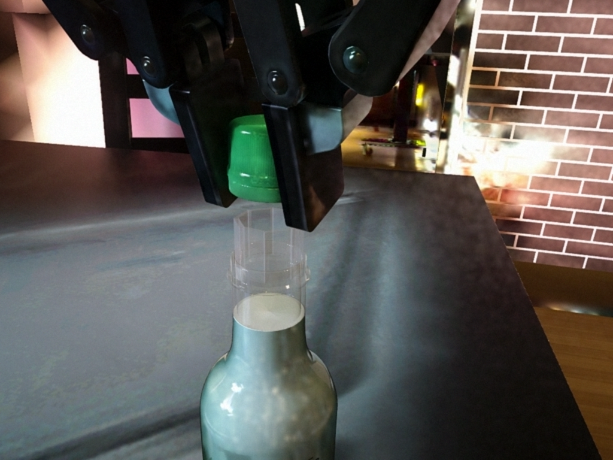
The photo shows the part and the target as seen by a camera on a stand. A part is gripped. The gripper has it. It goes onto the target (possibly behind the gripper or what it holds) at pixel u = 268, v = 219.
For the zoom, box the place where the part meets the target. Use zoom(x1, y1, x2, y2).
zoom(200, 130, 340, 270)
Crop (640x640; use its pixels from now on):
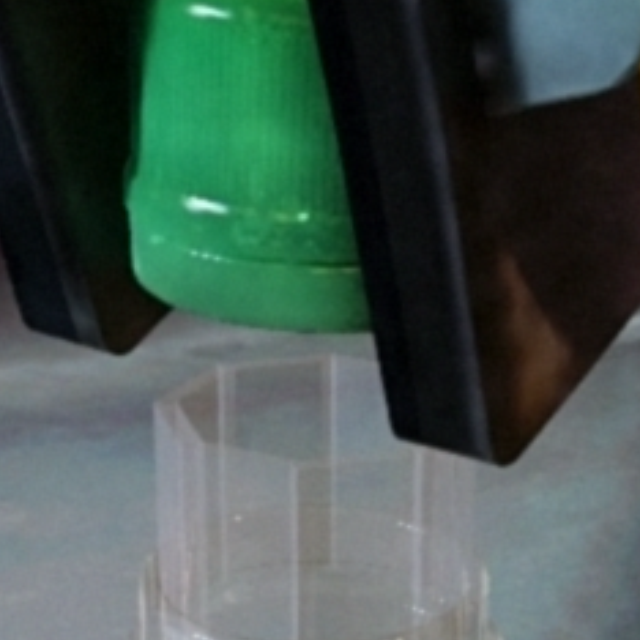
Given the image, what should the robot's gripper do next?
Move the part 1.7 mm to the near side. Then guide it straight on.
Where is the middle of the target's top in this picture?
(315, 408)
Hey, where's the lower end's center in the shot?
(332, 270)
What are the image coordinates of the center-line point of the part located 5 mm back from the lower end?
(333, 195)
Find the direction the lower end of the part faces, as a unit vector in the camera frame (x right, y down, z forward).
[-0.04, 0.92, 0.38]
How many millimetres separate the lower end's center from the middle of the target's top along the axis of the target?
8.8 mm
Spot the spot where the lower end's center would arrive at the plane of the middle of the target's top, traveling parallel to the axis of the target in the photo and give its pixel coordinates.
(332, 398)
